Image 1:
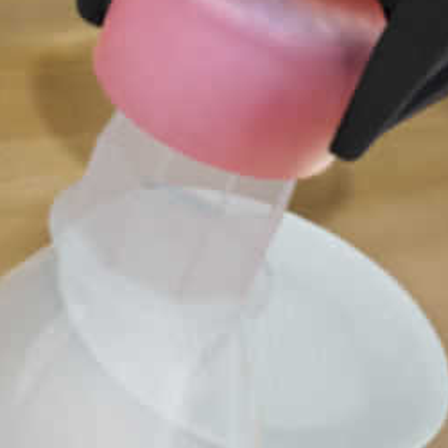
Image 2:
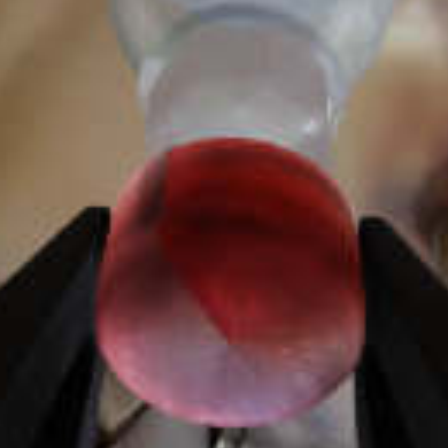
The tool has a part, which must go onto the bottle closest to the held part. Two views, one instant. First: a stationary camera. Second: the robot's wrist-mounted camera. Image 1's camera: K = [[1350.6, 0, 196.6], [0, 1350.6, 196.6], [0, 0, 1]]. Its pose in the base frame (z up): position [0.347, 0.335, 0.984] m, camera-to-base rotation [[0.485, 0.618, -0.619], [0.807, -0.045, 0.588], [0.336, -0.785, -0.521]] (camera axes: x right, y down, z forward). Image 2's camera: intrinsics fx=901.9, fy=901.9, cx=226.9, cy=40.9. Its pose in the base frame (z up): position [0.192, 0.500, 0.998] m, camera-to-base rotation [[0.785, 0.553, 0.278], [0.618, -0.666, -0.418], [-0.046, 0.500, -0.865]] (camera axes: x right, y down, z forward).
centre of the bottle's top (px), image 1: (198, 158)
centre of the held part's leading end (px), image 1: (217, 96)
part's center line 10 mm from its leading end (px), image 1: (248, 27)
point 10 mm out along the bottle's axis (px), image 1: (225, 94)
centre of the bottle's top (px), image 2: (238, 155)
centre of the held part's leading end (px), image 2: (233, 238)
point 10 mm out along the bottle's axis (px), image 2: (235, 202)
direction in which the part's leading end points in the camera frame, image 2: [0.03, -0.50, 0.87]
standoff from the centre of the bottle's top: 12 mm
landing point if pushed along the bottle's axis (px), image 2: (237, 181)
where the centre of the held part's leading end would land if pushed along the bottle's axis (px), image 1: (185, 173)
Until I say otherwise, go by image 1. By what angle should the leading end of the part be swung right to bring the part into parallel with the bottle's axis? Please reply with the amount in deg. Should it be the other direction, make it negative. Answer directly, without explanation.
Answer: 1
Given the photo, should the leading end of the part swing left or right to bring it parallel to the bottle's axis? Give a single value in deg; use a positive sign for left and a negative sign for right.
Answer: -1
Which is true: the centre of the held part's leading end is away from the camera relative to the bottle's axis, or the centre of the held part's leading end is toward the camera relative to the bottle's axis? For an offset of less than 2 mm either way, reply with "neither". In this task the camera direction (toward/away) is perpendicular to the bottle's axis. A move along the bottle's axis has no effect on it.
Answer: toward
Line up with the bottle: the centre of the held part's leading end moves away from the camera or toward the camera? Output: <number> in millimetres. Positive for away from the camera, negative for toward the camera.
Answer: 5
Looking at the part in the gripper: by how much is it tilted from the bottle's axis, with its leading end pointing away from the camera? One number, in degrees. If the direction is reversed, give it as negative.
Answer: 0
